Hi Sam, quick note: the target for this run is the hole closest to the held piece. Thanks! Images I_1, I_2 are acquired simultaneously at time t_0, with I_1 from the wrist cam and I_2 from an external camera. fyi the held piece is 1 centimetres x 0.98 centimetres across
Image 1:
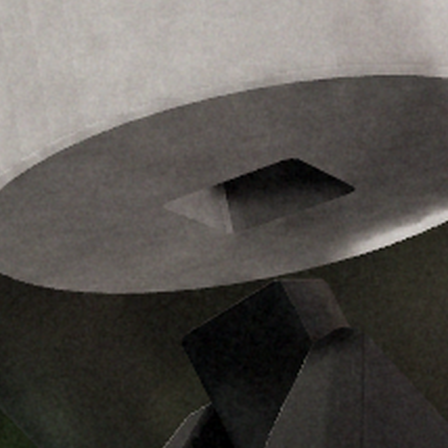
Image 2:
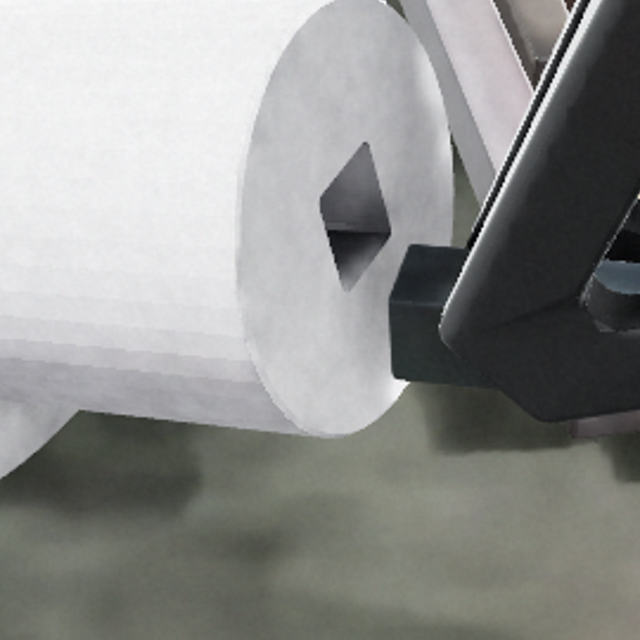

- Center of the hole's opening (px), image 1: x=261, y=197
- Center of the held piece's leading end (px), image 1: x=252, y=305
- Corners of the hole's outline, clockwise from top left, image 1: x=158, y=205, x=293, y=156, x=359, y=189, x=232, y=234
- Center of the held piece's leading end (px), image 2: x=398, y=311
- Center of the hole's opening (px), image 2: x=356, y=217
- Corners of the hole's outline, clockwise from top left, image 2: x=367, y=137, x=392, y=234, x=344, y=298, x=316, y=200
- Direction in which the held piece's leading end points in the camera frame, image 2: [-0.96, -0.11, 0.26]
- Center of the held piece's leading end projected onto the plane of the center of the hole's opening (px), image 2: x=347, y=307
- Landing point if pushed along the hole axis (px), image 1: x=238, y=237
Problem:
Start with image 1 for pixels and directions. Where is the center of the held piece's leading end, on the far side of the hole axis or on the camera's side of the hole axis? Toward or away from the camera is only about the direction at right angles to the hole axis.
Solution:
Far side
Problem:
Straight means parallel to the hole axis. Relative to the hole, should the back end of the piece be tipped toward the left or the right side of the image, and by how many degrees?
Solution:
Toward the left side, 16 degrees
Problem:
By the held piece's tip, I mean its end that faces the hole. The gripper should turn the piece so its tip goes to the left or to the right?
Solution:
So the tip goes to the right.
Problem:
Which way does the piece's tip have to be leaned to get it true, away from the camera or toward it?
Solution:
Away
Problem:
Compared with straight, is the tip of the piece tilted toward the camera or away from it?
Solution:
The tip is tilted 5° toward the camera.
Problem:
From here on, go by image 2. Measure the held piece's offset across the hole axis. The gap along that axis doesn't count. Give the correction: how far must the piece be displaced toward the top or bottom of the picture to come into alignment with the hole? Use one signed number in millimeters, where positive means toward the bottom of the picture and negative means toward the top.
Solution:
-8.7 mm
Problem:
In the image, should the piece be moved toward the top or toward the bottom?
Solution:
Top
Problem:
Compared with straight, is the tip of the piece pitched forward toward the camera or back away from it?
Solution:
The tip is pitched forward toward the camera.
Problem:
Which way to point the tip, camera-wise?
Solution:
Away from the camera.
